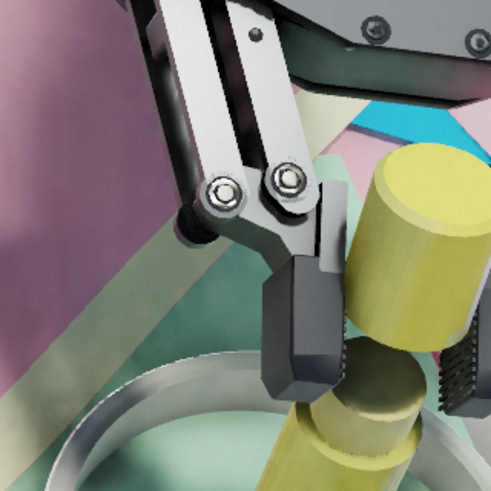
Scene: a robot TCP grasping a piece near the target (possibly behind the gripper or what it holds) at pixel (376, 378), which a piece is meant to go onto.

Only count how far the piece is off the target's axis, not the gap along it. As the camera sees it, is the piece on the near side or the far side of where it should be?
the far side
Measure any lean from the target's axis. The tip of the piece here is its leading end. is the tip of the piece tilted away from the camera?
no
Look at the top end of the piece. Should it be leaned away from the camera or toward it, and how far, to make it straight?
Toward the camera, 8 degrees
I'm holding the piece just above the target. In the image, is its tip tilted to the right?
Yes
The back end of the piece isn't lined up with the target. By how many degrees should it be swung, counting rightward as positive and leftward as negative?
+5°
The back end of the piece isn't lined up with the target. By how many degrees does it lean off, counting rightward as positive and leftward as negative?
-5°
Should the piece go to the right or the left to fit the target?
It should go to the right.
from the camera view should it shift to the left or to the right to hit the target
to the right
